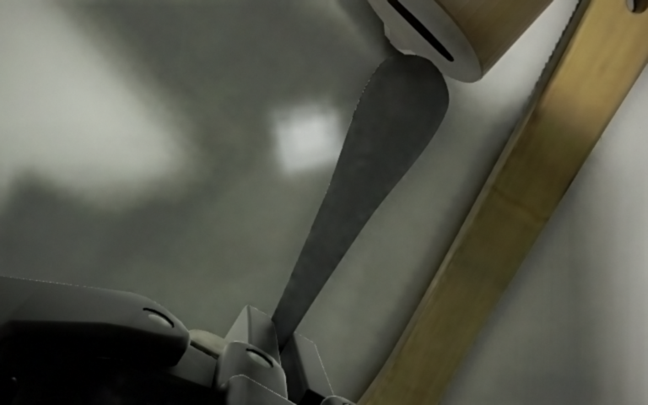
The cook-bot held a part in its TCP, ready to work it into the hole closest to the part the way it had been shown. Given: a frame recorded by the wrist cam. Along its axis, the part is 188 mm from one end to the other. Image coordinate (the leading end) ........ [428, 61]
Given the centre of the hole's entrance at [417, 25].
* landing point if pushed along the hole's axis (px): [440, 47]
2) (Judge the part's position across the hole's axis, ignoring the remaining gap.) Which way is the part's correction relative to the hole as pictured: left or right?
Left
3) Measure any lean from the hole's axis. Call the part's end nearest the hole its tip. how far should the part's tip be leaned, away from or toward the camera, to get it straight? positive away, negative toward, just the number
-14.5°
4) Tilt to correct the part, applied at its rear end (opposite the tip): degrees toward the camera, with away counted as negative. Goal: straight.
-14.5°
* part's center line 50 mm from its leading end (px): [339, 221]
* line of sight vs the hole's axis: 72.7°
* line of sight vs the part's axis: 60.9°
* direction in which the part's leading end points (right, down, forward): [0.48, -0.85, 0.24]
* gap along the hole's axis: 5 mm
